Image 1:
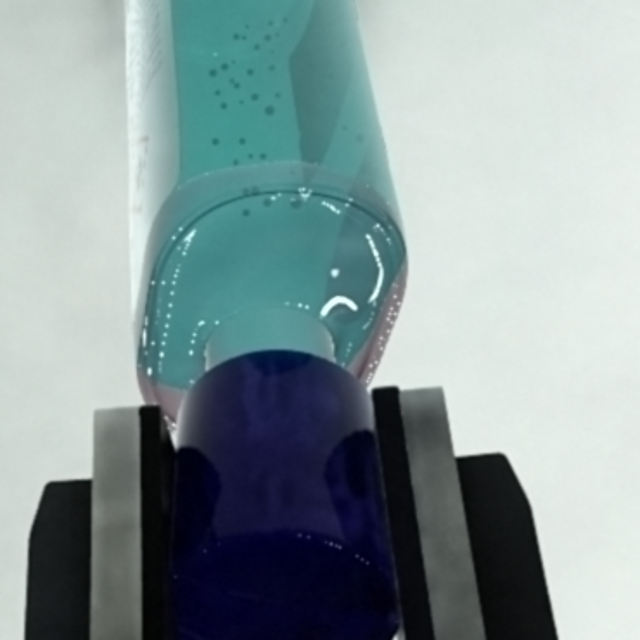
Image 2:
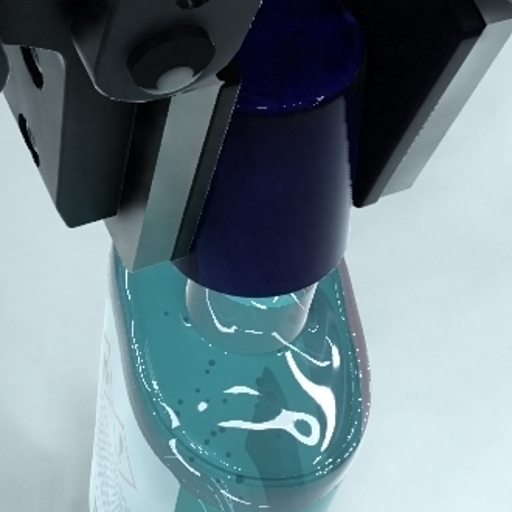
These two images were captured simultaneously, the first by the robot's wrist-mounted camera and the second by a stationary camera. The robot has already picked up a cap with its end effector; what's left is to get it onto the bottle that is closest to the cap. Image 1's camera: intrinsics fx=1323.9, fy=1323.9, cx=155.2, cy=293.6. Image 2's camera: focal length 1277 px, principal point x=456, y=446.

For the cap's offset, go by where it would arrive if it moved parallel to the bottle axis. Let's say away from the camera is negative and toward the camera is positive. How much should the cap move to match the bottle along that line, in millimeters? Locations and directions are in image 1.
-2.3 mm
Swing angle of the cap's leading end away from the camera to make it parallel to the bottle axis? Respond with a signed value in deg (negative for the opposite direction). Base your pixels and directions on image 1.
-12
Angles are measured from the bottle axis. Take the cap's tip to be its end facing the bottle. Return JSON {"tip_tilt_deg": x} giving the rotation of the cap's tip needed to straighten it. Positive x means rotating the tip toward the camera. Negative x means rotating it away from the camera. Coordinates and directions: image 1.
{"tip_tilt_deg": 12}
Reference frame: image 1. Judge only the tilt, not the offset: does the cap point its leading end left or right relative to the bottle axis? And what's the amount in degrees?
3° right
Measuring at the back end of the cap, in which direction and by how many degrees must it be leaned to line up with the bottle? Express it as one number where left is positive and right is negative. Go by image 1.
-3°
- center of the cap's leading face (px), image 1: x=277, y=424
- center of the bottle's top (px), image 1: x=268, y=351
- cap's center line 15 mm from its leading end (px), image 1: x=278, y=525
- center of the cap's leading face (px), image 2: x=254, y=229
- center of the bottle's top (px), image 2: x=247, y=302
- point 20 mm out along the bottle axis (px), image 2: x=270, y=206
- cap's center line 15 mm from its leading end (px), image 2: x=253, y=129
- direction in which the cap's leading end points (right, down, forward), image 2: [-0.12, 0.58, 0.80]
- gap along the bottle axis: 12.4 mm
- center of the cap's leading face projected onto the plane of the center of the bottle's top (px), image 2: x=240, y=287
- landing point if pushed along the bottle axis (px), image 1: x=268, y=338
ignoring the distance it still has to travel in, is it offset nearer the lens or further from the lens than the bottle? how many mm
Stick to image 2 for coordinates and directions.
further from the lens, 2.0 mm
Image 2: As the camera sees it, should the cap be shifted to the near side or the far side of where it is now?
the near side
